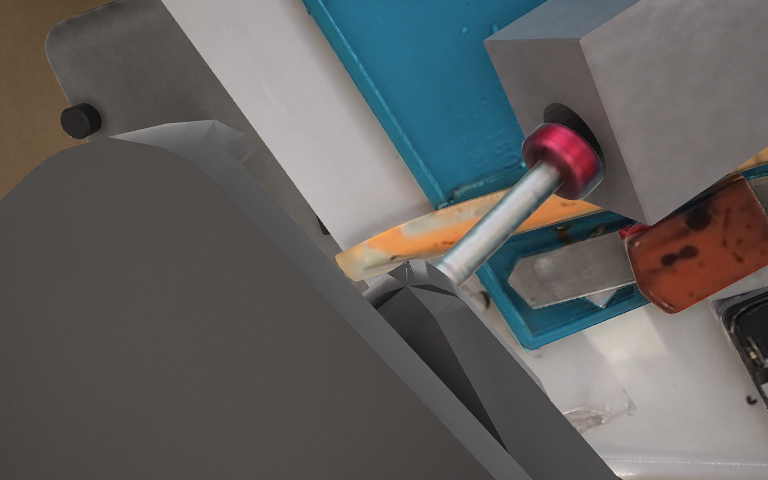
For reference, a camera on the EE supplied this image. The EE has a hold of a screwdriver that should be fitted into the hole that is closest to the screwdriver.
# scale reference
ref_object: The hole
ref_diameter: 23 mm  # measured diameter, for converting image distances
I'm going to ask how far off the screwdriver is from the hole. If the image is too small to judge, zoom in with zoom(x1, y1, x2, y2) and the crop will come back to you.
zoom(400, 20, 740, 360)
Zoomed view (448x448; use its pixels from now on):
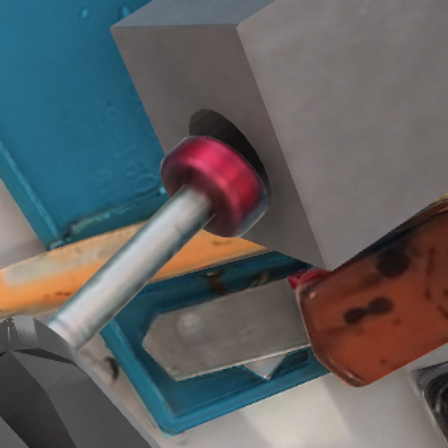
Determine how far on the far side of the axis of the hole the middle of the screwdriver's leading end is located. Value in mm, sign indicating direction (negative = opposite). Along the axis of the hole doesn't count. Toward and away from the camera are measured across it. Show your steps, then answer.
Leading end at [224, 174], hole at [228, 162]
Gap along the axis ≈ 3.6 mm
Pushed straight in, it lands at [240, 164]
Its miss has a component of 9.1 px to the near side
Scale that way ≈ 2.39 px/mm
Offset = 9.1 / 2.39 = 3.8 mm
Answer: -3.8
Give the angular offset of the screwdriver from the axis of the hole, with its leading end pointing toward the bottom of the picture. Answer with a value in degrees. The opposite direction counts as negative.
-11
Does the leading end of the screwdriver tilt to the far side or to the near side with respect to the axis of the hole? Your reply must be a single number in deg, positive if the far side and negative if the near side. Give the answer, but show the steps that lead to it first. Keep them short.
If it were straight, the screwdriver would be seen about 66° from end-on
It's seen about 62° from end-on
Its rear end leans 66 - 62 = 4° to the near side, so its leading end points to the far side
Answer: 4
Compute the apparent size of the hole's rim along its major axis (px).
124 px
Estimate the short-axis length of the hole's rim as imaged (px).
54 px
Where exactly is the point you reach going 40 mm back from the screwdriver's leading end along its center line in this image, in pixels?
[73, 325]
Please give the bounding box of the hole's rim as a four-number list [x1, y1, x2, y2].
[188, 108, 271, 215]
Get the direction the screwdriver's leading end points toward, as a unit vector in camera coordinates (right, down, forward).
[0.71, -0.68, 0.19]
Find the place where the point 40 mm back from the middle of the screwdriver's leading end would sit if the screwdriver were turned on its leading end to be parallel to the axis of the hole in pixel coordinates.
[43, 293]
